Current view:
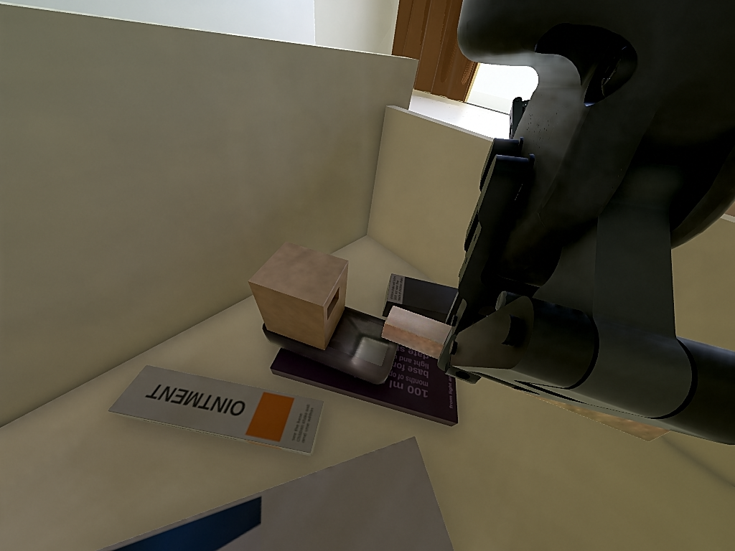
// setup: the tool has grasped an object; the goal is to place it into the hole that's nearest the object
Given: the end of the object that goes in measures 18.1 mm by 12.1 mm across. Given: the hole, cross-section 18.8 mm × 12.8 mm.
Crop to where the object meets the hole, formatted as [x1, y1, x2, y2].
[320, 210, 480, 370]
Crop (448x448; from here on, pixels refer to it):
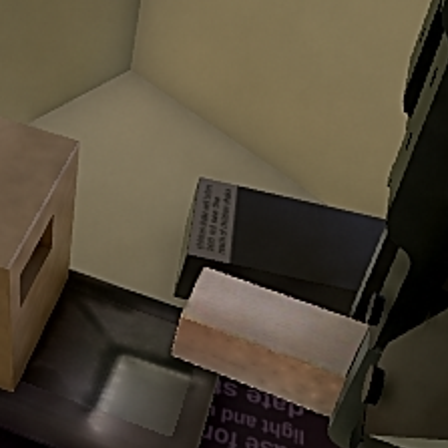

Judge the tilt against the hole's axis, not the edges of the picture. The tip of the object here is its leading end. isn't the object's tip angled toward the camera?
no

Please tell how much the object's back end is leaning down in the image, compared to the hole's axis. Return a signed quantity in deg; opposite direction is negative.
2

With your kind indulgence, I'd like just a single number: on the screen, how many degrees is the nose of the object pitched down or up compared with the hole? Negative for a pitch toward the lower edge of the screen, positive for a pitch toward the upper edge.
+2°

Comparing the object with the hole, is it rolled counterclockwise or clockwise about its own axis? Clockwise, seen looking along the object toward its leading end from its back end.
Clockwise

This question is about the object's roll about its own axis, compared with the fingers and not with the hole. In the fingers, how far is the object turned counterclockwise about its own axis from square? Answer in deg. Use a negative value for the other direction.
-10

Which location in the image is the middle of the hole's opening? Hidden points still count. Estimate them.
[37, 260]

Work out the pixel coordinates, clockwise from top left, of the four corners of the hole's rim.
[53, 213], [52, 247], [20, 309], [19, 276]

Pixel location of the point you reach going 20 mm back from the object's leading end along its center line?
[275, 342]

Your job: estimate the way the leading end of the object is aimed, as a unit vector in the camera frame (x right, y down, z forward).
[-0.92, -0.31, 0.23]

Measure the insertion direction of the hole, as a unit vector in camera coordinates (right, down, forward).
[-0.95, -0.30, 0.12]

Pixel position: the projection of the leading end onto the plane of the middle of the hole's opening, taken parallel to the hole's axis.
[37, 259]
